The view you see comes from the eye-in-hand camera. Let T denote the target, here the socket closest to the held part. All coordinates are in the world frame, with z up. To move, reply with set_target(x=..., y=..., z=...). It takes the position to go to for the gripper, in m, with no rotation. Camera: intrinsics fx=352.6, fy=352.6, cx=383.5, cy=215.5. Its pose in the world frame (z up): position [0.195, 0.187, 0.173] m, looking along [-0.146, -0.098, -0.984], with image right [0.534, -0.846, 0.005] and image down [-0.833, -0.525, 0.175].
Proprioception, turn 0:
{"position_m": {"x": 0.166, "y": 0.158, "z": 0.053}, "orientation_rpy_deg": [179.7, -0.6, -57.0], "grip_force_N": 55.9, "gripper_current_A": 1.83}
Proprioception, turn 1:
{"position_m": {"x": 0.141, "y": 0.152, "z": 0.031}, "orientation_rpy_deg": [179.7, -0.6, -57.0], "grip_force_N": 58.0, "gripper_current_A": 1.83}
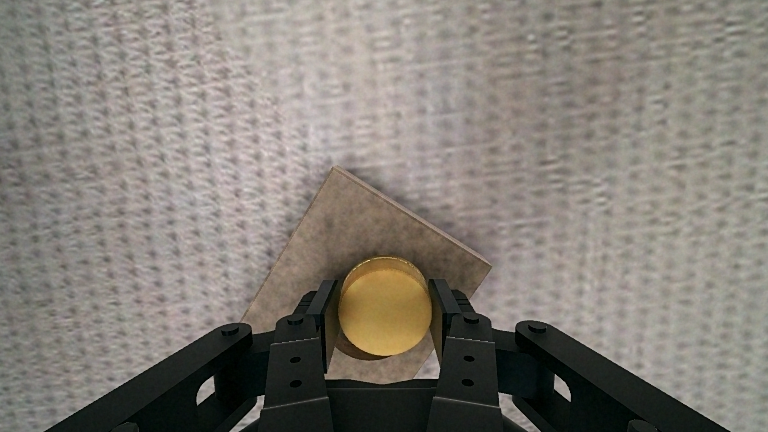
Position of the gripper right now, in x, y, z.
{"x": 0.141, "y": 0.152, "z": 0.031}
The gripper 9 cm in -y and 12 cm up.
set_target(x=0.141, y=0.062, z=0.151)
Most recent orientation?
[179.7, -0.6, -57.0]
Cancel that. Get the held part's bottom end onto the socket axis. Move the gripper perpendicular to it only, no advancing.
set_target(x=0.128, y=0.152, z=0.031)
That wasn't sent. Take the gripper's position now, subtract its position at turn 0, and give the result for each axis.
{"x": -0.025, "y": -0.006, "z": -0.022}
